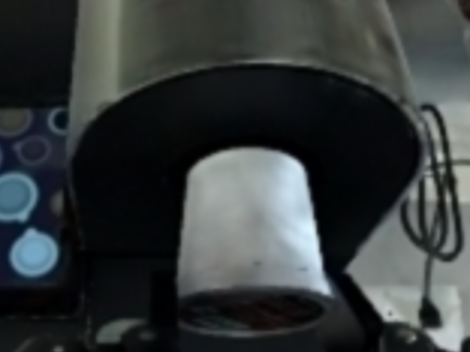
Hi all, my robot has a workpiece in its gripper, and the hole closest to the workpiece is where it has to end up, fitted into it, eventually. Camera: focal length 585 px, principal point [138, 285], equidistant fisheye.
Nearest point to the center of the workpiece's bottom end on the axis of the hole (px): [246, 201]
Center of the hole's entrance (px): [244, 181]
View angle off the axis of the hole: 61 degrees
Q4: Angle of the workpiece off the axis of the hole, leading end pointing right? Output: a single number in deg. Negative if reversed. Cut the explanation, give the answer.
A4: +2
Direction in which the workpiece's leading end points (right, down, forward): [0.03, -0.95, 0.31]
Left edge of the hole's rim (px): [164, 188]
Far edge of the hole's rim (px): [247, 216]
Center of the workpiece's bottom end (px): [245, 173]
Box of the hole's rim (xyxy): [163, 136, 325, 217]
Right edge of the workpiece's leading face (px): [303, 171]
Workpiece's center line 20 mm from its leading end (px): [248, 232]
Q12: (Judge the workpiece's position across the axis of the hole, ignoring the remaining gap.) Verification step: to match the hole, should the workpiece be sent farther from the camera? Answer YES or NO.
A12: YES
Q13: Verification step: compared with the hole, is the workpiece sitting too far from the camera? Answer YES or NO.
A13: NO
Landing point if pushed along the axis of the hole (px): [243, 152]
